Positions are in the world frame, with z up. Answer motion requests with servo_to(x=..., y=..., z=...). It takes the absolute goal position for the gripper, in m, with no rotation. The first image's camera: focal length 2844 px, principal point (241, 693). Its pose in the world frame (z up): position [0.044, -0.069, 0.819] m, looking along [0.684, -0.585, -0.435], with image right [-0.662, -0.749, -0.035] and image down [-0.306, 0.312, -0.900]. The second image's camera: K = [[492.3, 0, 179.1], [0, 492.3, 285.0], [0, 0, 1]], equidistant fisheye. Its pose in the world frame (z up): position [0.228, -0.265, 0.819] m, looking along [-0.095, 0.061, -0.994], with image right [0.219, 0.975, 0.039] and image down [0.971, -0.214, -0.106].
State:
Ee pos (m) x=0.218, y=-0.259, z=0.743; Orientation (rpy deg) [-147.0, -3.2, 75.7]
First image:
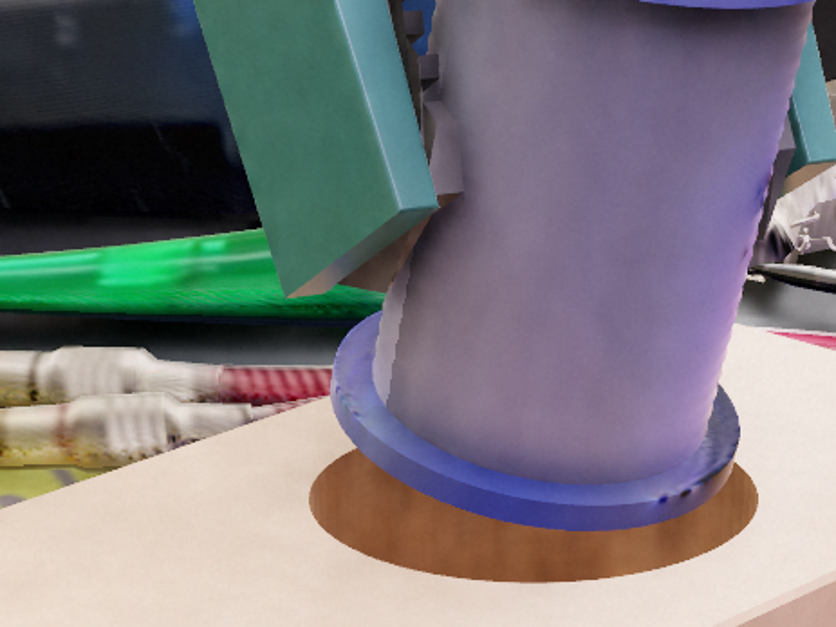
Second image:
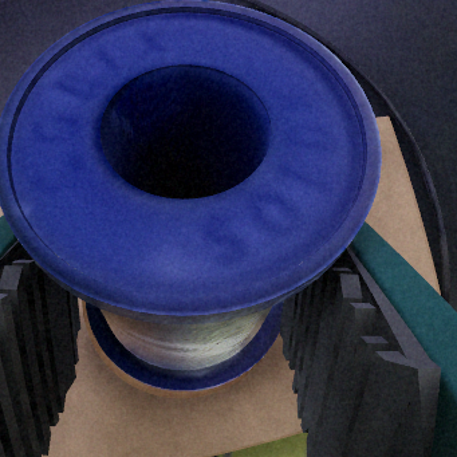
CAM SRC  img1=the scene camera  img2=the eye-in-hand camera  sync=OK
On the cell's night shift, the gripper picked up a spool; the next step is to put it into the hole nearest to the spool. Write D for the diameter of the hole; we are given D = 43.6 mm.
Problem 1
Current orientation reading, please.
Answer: [-147.0, -3.2, 75.7]
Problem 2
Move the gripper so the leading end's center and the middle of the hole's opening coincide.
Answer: servo_to(x=0.218, y=-0.259, z=0.735)
